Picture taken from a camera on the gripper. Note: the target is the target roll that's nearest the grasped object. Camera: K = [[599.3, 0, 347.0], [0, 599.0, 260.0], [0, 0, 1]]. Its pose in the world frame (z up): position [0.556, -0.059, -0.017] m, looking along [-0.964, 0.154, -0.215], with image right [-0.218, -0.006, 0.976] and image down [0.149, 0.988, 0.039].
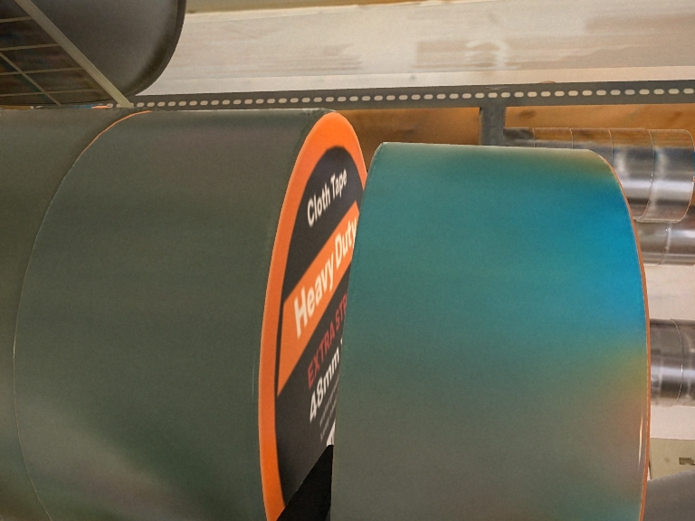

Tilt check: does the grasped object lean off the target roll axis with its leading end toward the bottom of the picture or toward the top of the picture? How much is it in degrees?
Up, 0.8°

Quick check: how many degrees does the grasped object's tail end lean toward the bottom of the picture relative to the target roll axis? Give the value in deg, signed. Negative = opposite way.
0.8

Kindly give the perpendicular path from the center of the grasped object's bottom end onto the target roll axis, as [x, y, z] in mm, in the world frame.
[-2.2, -9.2, 0.0]

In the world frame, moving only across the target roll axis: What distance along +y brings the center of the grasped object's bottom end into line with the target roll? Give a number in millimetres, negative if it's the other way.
-9.2

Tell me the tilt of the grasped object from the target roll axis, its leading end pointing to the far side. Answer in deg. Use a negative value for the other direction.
-4.9

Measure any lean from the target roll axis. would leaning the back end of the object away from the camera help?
no

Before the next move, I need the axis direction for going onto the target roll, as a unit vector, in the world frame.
[0.00, 0.00, -1.00]
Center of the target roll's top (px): (338, 338)
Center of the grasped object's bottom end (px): (368, 374)
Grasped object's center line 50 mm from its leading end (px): (555, 392)
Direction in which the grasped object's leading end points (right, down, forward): [-0.99, -0.07, 0.13]
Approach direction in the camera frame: [-0.98, -0.04, 0.21]
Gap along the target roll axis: 9.0 mm
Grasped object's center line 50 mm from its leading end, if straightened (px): (558, 390)
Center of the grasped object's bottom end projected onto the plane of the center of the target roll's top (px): (336, 372)
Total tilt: 4.9°
